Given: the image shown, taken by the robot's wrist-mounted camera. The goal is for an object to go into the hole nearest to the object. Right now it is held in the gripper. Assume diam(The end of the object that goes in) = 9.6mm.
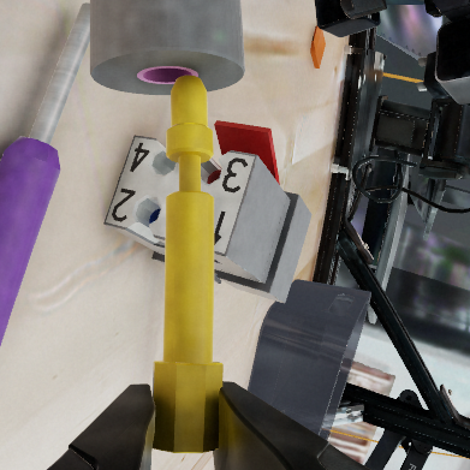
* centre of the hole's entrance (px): [167, 75]
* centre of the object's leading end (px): [188, 79]
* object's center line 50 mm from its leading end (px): [188, 320]
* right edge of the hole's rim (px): [192, 75]
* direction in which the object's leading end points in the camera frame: [0.03, -1.00, 0.08]
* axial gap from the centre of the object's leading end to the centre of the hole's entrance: 2 mm
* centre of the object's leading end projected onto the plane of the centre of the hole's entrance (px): [188, 70]
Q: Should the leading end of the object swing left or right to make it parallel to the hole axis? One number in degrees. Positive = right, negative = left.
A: -0.6
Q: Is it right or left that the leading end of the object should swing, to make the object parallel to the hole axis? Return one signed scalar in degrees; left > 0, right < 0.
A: +0.6
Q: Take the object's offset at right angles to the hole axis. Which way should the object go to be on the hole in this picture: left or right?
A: left
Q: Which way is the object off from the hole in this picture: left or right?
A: right
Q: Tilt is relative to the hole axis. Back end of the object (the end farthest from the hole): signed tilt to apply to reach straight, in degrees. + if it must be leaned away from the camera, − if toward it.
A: 9.3°
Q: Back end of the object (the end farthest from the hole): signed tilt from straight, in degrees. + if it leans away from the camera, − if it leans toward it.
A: -9.3°
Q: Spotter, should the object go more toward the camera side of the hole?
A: No
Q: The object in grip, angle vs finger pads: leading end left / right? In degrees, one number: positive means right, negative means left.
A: +0.4
